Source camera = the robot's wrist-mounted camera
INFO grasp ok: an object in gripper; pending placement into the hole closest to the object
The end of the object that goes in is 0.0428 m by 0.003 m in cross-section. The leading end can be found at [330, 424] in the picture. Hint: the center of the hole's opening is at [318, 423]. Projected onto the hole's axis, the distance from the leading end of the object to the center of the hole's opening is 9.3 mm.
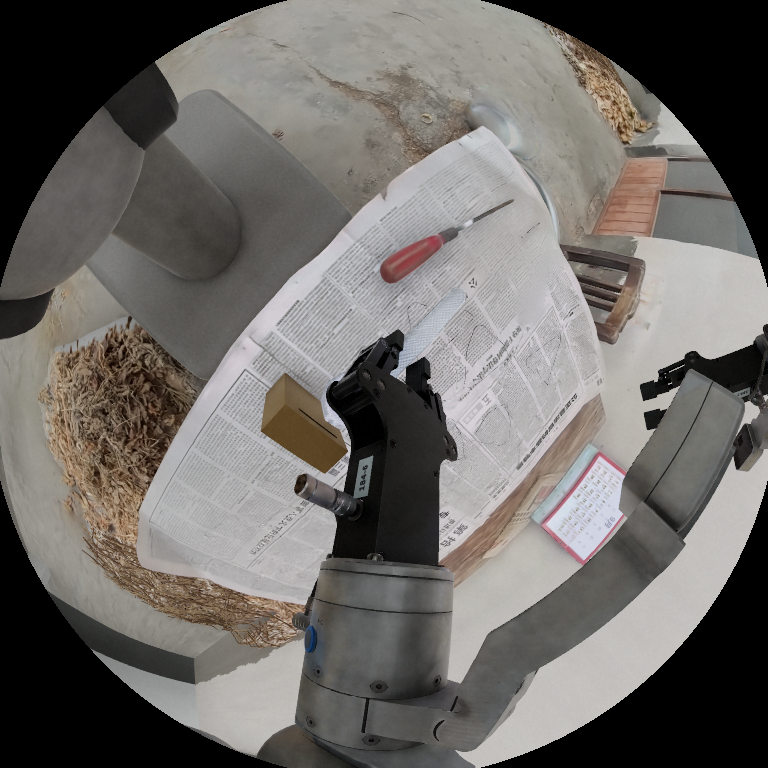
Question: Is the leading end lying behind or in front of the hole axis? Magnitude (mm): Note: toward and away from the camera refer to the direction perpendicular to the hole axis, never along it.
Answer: Hard to tell from this view: probably between 15.0 mm in front and 2.0 mm in front. I'd look again from closer, or from another side.
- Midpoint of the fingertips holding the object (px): [405, 354]
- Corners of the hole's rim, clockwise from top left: [298, 407], [336, 436], [337, 439], [298, 409]
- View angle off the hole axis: 73 degrees
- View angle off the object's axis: 69 degrees
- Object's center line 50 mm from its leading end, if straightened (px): [375, 379]
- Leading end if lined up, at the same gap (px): [326, 416]
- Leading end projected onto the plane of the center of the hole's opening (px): [323, 432]
